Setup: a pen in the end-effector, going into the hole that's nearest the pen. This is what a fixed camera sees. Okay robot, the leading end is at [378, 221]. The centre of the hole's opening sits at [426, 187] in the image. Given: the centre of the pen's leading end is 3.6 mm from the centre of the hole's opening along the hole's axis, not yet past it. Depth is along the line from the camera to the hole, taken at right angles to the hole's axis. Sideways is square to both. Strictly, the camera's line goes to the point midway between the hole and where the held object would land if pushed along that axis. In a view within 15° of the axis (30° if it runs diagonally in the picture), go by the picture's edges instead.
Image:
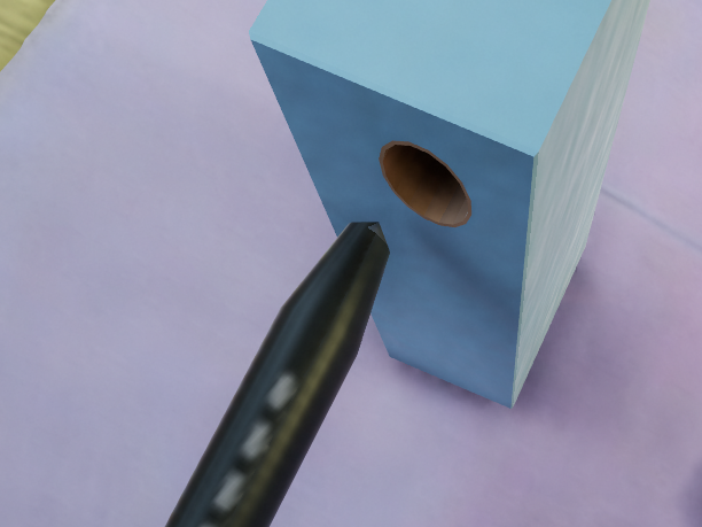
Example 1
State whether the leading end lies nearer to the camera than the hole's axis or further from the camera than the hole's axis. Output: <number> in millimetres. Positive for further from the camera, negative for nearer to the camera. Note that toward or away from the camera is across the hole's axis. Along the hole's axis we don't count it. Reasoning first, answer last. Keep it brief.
Leading end at [378, 221], hole at [426, 187]
Gap along the axis ≈ 3.6 mm
Pushed straight in, it lands at [390, 199]
Its miss has a component of 30.5 px further from the camera
Scale that way ≈ 4.08 px/mm
Offset = 30.5 / 4.08 = 7.5 mm
Answer: 7.5
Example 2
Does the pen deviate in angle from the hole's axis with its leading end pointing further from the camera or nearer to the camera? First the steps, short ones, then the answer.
If it were straight, the pen would be seen about 63° from end-on
It's seen about 67° from end-on
Its back end leans 67 - 63 = 4° further from the camera, so its leading end points nearer to the camera
Answer: Nearer
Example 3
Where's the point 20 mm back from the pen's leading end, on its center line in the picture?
[309, 352]
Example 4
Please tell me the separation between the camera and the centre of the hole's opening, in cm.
8.2 cm
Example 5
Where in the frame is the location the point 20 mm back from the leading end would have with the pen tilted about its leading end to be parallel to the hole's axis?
[311, 350]
